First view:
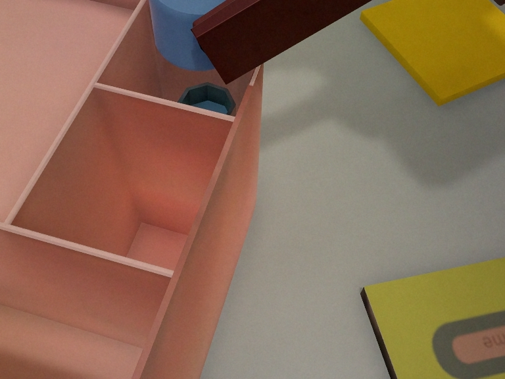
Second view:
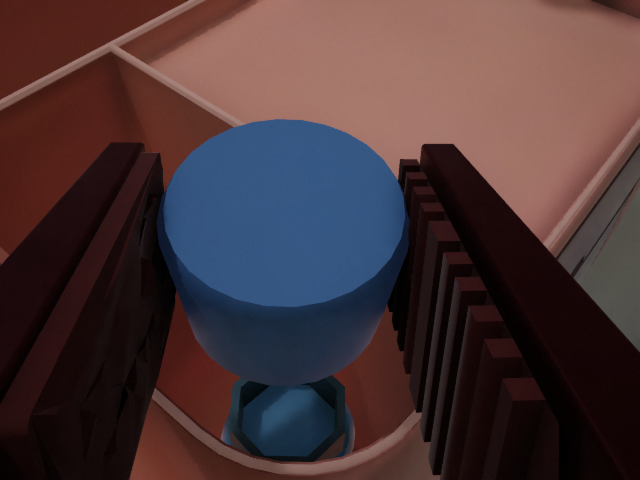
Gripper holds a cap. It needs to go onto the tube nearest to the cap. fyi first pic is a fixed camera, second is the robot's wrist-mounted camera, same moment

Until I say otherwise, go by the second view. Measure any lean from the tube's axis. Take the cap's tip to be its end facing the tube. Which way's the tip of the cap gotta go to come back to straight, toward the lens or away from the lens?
Toward

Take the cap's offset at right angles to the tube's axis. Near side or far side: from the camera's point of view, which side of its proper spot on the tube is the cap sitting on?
Far side

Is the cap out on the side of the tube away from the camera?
Yes
